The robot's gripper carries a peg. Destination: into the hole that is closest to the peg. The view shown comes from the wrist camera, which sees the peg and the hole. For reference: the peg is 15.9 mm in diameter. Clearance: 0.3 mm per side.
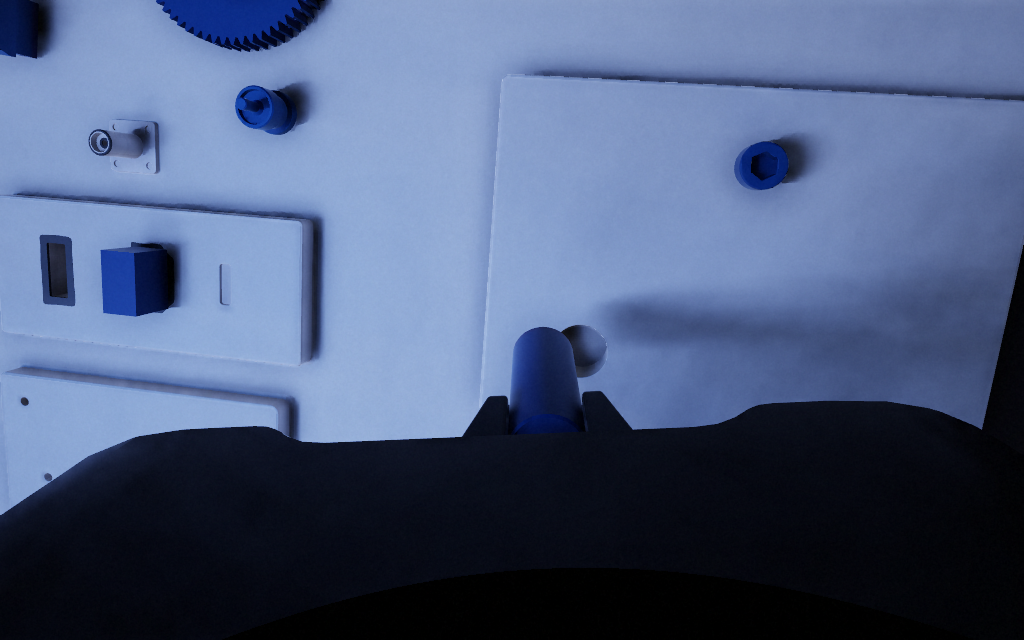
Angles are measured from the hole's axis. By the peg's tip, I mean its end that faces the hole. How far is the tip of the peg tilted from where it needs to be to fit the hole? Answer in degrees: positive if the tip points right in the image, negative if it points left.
-7°
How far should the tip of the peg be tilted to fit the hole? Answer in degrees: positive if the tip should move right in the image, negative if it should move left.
+7°
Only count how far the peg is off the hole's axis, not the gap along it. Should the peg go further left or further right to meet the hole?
right
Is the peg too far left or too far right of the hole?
left
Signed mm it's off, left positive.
8.6 mm
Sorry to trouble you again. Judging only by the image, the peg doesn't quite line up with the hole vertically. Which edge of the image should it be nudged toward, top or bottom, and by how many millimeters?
Bottom, 6.2 mm
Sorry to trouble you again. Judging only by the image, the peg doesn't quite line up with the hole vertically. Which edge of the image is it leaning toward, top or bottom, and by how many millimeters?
Top, 6.2 mm
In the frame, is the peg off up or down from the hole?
up
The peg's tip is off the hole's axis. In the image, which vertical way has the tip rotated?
Up
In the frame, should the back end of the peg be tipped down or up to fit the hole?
up
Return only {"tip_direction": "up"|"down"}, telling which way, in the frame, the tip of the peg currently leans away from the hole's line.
{"tip_direction": "up"}
